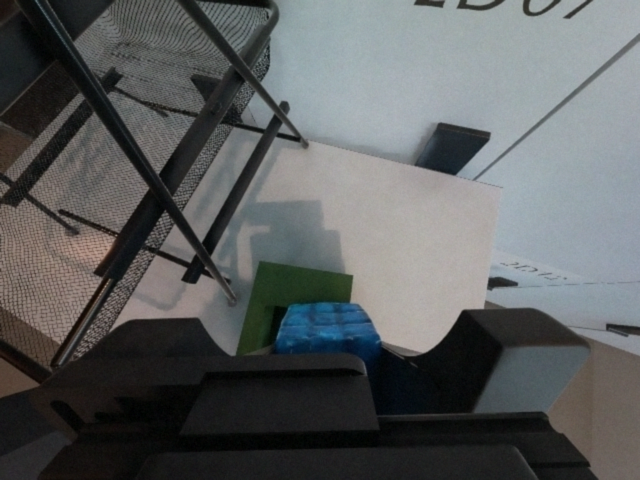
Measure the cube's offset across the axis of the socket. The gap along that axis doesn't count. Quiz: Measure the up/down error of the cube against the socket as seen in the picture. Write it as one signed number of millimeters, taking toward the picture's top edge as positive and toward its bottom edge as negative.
+10.2 mm
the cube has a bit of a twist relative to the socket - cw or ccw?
ccw
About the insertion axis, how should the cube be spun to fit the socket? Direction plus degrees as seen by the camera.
CW 10°
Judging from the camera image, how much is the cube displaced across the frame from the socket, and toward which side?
31.3 mm toward the right
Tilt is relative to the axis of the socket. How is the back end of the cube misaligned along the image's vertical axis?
Tilted down
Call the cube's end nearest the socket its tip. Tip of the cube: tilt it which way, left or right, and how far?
5° to the right
